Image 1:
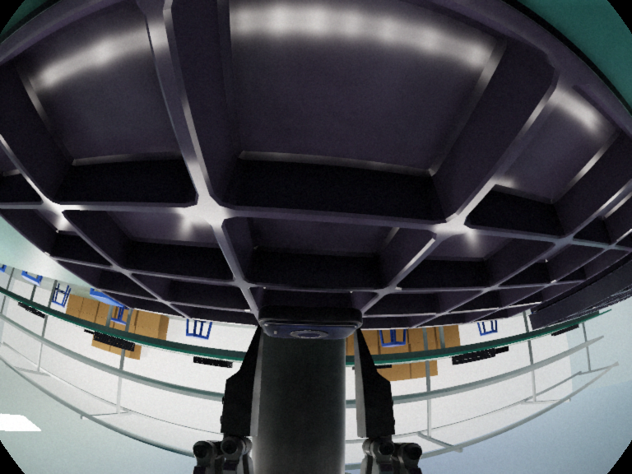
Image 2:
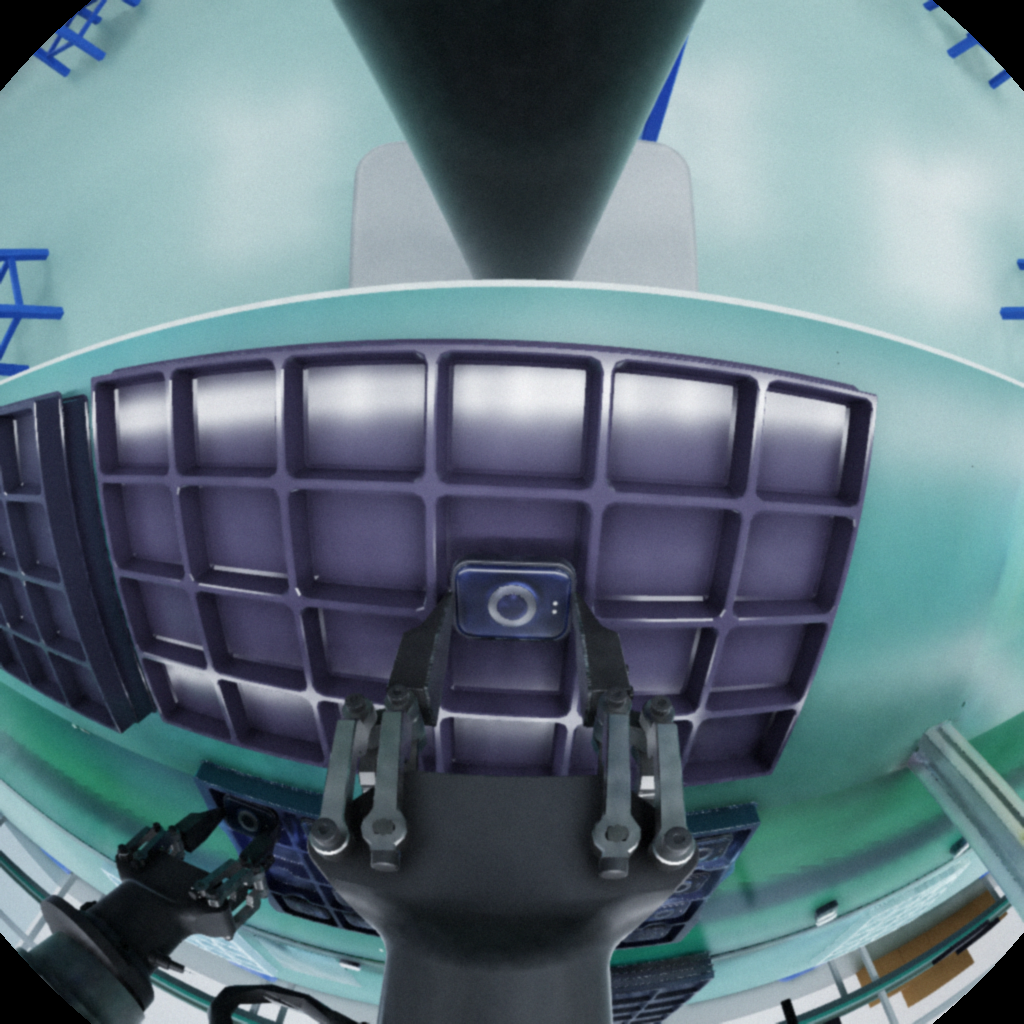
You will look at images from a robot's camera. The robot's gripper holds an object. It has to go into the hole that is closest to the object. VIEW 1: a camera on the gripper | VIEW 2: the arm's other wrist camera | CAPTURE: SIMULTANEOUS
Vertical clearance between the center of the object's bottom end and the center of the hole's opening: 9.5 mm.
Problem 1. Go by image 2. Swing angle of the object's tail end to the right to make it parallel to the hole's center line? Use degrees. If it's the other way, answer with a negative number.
0
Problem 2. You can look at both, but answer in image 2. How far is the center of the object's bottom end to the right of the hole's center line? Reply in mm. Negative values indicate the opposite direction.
2
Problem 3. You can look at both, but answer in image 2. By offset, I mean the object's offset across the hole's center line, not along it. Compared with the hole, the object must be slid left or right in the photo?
Left
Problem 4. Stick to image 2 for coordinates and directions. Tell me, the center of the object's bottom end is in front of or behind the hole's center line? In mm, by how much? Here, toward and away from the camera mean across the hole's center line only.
Behind, 12 mm
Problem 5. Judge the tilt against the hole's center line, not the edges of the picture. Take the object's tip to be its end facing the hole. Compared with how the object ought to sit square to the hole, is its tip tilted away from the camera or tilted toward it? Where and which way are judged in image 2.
Toward it
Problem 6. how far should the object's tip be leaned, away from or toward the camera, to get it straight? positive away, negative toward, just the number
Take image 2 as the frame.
+4°
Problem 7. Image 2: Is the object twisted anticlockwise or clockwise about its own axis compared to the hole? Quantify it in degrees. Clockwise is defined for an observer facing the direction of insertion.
Anticlockwise, 1°
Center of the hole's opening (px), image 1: [310, 304]
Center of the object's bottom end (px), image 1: [309, 316]
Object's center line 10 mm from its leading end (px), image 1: [309, 334]
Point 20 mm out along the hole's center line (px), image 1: [310, 338]
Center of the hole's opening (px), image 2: [511, 560]
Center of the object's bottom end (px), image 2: [513, 594]
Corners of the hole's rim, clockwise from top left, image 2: [434, 493], [593, 501], [581, 619], [435, 612]
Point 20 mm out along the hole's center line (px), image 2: [509, 578]
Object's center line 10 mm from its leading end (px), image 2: [512, 606]
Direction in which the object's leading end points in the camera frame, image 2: [0.03, -0.32, 0.95]
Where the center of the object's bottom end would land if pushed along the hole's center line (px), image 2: [513, 585]
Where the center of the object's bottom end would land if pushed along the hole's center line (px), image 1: [309, 299]
